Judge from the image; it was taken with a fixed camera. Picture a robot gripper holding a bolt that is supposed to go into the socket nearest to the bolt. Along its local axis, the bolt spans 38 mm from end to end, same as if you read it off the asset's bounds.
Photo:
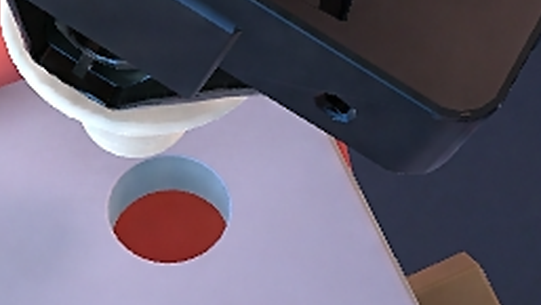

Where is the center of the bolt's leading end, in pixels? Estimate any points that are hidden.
(134, 115)

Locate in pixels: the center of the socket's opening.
(168, 208)

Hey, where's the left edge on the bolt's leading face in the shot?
(81, 118)

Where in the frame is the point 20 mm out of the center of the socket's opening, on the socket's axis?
(163, 131)

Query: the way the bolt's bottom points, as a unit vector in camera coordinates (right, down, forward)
[0.00, 0.46, 0.89]

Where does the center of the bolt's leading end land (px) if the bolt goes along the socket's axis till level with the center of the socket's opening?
(140, 186)

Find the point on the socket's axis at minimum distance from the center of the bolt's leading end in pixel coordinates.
(164, 138)

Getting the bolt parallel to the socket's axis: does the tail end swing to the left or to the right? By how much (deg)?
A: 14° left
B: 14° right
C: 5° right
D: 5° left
D

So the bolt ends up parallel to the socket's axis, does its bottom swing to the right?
yes

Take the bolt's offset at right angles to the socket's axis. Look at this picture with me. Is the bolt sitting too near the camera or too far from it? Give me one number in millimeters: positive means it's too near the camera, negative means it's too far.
-3.5 mm

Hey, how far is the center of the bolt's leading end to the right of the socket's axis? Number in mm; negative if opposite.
-3.4

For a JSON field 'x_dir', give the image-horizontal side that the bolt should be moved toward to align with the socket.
right

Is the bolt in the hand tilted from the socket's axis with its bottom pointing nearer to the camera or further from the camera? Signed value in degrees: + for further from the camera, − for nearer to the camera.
2

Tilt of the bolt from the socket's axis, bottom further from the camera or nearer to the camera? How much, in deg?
further, 2°
